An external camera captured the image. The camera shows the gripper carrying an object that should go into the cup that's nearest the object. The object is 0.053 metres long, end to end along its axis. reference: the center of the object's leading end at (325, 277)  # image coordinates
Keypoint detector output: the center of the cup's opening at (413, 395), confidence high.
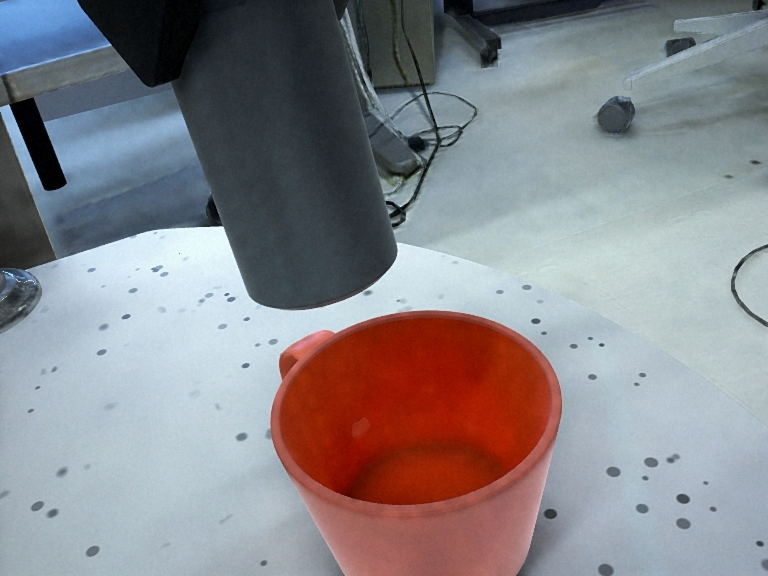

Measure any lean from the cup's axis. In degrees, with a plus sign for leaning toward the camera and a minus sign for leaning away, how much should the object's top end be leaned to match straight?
+9°
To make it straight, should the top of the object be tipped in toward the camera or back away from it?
It should be tipped 9 degrees in toward the camera.
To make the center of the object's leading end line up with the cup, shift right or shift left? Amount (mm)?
right, 12.6 mm
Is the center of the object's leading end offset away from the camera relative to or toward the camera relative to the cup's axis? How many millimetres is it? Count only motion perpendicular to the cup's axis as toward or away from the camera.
away, 3.3 mm
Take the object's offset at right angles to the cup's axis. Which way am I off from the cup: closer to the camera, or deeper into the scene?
Deeper into the scene.
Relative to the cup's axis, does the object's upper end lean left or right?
left
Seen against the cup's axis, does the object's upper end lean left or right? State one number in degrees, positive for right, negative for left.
-6
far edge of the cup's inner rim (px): (395, 316)
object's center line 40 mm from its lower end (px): (256, 55)
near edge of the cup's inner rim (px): (436, 501)
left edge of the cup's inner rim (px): (278, 419)
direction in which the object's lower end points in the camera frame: [0.24, 0.87, 0.43]
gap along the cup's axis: 28.9 mm
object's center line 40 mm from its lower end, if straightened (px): (281, 58)
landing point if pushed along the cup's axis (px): (349, 395)
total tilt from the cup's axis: 11°
